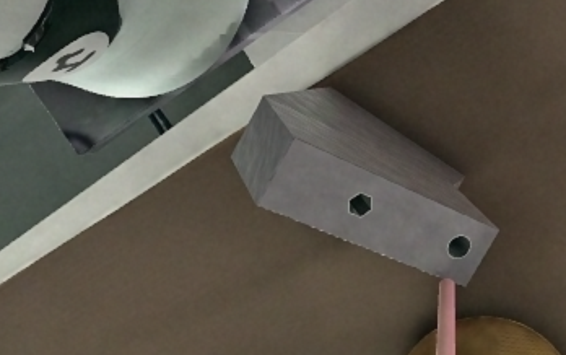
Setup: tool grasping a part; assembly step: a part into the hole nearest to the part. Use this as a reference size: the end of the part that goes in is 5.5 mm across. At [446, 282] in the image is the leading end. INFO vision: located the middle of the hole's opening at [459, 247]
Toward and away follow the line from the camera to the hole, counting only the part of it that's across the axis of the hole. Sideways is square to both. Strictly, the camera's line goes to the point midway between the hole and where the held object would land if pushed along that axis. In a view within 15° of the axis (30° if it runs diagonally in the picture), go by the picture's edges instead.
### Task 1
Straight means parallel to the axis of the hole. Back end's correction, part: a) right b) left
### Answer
a

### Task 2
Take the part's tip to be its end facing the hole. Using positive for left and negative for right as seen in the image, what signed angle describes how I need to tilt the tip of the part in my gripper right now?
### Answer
19°

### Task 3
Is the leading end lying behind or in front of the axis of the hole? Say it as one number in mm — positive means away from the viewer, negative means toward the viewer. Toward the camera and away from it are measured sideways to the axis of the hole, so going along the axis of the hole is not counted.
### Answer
5.7
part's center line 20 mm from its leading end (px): [446, 313]
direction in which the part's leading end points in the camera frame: [-0.06, -0.46, 0.89]
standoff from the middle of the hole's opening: 3.5 mm
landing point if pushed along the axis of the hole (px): [443, 278]
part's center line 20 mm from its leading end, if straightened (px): [469, 310]
